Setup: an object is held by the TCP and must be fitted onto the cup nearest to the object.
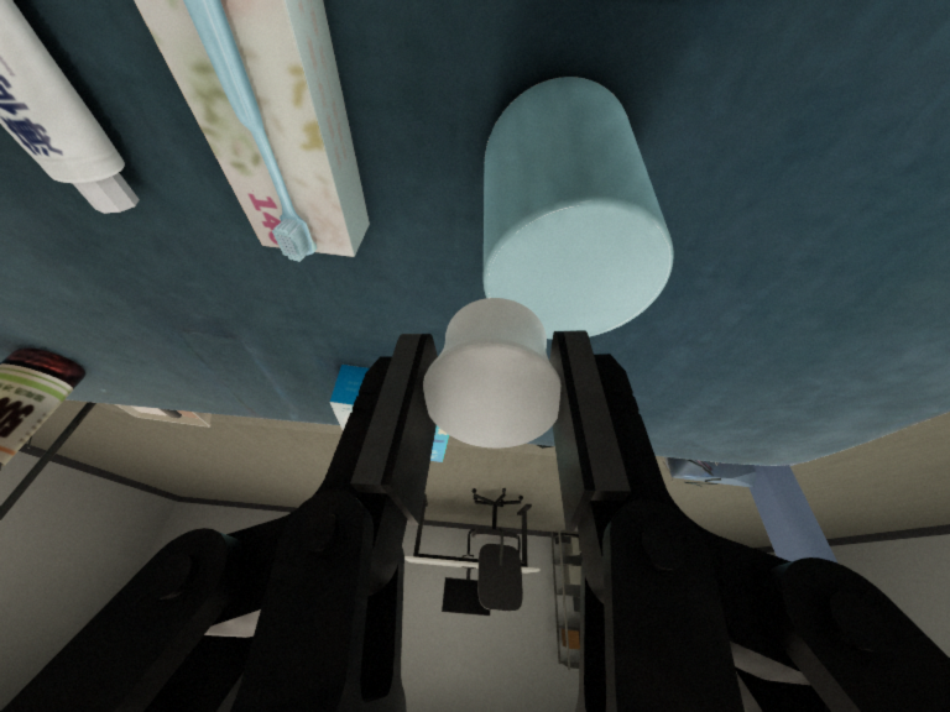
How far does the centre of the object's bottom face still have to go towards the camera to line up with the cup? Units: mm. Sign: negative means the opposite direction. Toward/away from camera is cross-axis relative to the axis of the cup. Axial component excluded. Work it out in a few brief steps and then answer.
Leading end at (495, 344), cup at (572, 285)
Gap along the axis ≈ 44.1 mm
Pushed straight on, it lands at (499, 247)
Its miss has a component of 45.6 px closer to the camera
Scale that way ≈ 2.14 px/mm
Offset = 45.6 / 2.14 = 21.3 mm
=> -21.3

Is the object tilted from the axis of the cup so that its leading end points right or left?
left

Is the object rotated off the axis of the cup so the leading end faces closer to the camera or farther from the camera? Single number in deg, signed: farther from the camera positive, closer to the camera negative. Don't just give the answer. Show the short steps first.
If it were straight, the object would be seen about 52° from end-on
It's seen about 34° from end-on
Its back end leans 52 - 34 = 18° closer to the camera, so its leading end points farther from the camera
=> +18

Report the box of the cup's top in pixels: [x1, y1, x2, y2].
[483, 197, 674, 340]

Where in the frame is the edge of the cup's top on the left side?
(484, 294)

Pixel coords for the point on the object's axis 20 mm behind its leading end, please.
(491, 393)

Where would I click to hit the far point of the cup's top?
(570, 340)

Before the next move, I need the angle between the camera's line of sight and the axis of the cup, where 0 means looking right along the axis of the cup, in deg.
43°

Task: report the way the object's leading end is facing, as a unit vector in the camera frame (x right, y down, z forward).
[0.09, -0.58, 0.81]
